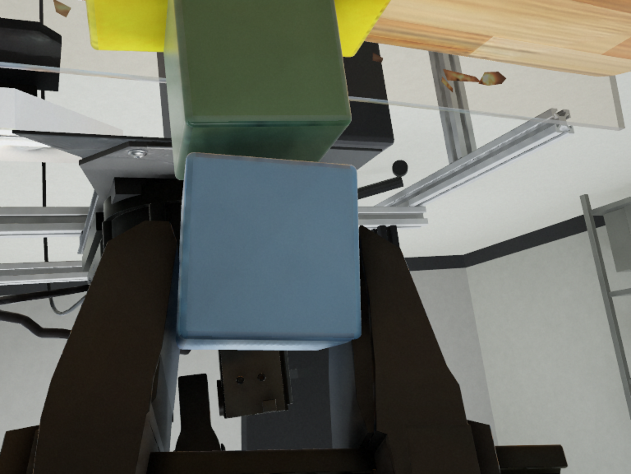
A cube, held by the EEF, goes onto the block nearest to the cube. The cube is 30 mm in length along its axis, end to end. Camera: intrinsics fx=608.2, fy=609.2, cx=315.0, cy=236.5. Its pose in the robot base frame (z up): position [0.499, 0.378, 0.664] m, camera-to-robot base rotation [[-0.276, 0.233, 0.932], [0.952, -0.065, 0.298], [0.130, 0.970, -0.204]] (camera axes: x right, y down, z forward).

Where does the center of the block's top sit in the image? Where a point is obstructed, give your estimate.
(257, 154)

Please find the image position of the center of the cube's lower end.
(262, 183)

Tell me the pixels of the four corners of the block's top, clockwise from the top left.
(185, 124), (355, 122), (310, 177), (174, 182)

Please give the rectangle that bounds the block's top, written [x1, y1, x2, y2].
[174, 122, 355, 182]

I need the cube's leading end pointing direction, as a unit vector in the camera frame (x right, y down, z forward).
[0.00, -0.97, 0.24]

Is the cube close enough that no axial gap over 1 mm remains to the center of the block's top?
No

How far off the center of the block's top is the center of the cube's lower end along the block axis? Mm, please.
6 mm

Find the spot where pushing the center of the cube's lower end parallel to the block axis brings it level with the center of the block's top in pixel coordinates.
(258, 154)

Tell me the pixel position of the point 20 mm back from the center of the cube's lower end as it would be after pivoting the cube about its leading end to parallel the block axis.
(274, 288)

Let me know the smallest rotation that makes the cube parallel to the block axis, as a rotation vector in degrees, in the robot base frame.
[-7, 0, 0]

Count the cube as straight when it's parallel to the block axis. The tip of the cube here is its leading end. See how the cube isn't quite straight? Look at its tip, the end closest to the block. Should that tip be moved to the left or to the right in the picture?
Left

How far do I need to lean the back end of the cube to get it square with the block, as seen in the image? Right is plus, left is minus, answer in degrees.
7°

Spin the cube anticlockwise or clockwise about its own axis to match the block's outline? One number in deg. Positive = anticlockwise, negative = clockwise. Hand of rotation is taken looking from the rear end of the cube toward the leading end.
-3

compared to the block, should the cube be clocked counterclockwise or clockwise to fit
clockwise

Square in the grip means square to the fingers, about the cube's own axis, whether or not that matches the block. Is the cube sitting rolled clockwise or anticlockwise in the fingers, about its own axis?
Clockwise

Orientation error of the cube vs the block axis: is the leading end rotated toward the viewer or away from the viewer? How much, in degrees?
Away, 1°

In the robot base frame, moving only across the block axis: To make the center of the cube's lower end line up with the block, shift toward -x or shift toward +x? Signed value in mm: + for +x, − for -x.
0

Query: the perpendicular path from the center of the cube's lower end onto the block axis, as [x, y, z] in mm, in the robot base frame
[0.1, -0.2, 0.0]
